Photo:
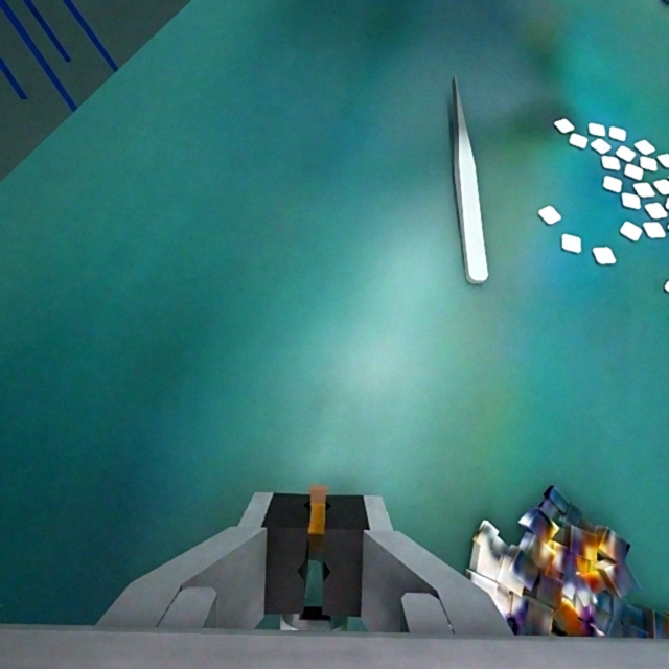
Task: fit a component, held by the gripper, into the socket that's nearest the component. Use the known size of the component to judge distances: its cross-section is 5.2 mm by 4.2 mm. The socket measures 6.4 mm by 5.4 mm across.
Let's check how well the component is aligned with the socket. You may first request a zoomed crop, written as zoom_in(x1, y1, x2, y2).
zoom_in(170, 400, 410, 640)
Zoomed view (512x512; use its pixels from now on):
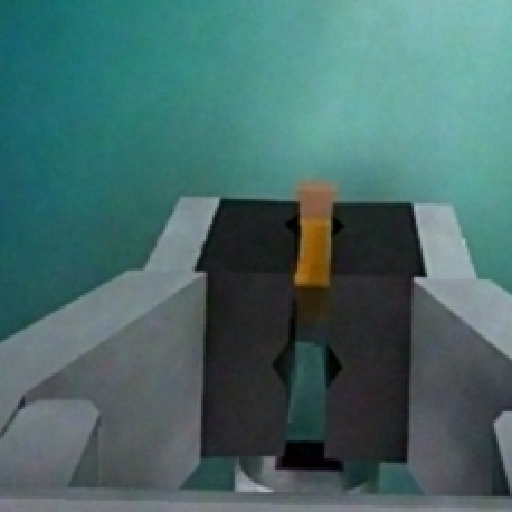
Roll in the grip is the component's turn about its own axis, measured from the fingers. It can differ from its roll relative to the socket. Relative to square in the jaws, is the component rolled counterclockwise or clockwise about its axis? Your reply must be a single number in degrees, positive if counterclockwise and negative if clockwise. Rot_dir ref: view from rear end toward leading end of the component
0
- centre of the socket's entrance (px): (309, 455)
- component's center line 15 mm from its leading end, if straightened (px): (318, 189)
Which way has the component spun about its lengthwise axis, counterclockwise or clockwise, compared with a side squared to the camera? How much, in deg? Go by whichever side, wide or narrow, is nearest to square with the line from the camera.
clockwise, 2 deg
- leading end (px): (312, 328)
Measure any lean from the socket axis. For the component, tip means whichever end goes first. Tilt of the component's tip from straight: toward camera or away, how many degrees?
Away, 23°
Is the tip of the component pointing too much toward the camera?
No
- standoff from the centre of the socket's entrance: 12.1 mm
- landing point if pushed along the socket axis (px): (306, 453)
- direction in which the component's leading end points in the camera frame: [-0.03, 1.00, 0.06]
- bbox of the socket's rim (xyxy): [280, 442, 338, 468]
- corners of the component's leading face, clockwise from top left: (292, 314), (334, 315), (333, 343), (289, 342)
